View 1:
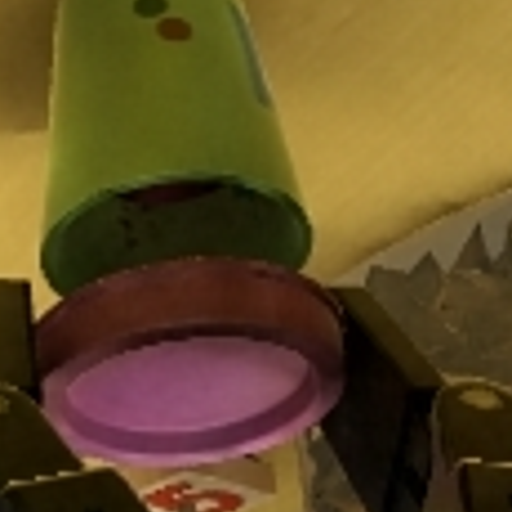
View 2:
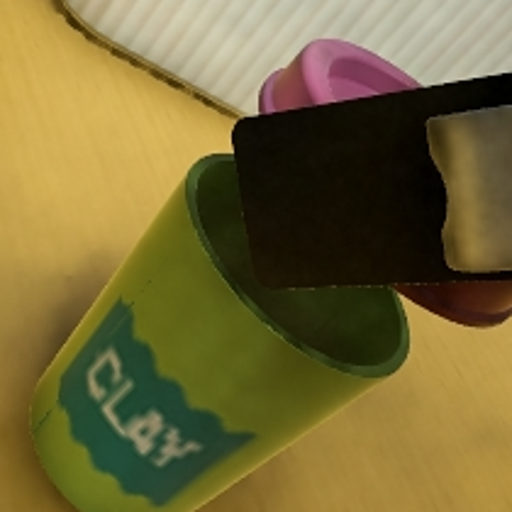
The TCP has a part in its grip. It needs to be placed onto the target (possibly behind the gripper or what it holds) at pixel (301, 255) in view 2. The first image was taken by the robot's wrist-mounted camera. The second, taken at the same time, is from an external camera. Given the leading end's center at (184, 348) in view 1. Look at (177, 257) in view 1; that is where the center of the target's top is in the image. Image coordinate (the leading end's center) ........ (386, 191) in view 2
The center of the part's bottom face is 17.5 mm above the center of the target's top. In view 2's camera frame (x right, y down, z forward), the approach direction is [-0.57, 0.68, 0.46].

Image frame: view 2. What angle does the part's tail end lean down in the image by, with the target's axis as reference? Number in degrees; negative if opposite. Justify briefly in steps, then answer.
Leading end at (386, 191)
10 mm back along its center line: (434, 146)
If it were straight, that would be at (433, 145)
The difference has a component of 1.4 px down in the image
At about 7.08 px/mm, that's 1.4 / 7.08 = 0.2 mm
Its tail end leans asin(0.2 / 10) = 1° that way, so its leading end points up in the image
Final answer: +1
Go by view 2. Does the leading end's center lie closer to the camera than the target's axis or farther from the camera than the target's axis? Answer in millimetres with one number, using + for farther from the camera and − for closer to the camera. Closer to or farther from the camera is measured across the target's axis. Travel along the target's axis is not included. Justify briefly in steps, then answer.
View 2: leading end at (386, 191), target at (301, 255)
View 1: leading end at (184, 348), target at (177, 257)
Let g be the gap along the axis, d the offset away from view 2's camera, and s the offset downward in view 2
s ≈ 2.1 mm
In view 2 it looks 15.8 mm out along the axis: 0.89 g + 0.45 d = 15.8
In view 1 it looks -0.2 mm across the axis (right is positive): -1.0 d + 0.06 s = -0.2
Solving: g = 17.6 mm, d = 0.3 mm
Final answer: +0.3
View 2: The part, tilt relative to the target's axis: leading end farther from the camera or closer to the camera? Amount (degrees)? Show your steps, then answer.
If it were straight, the part would be seen about 69° from end-on
It's seen about 69° from end-on
Its tail end leans 69 - 69 = 0°
Final answer: 0 degrees
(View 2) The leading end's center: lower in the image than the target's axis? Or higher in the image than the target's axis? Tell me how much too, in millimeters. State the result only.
lower, 2.1 mm
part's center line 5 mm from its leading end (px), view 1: (187, 377)
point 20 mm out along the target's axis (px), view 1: (188, 369)
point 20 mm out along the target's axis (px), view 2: (386, 170)
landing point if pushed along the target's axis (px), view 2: (311, 264)
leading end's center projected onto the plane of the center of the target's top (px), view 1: (175, 250)
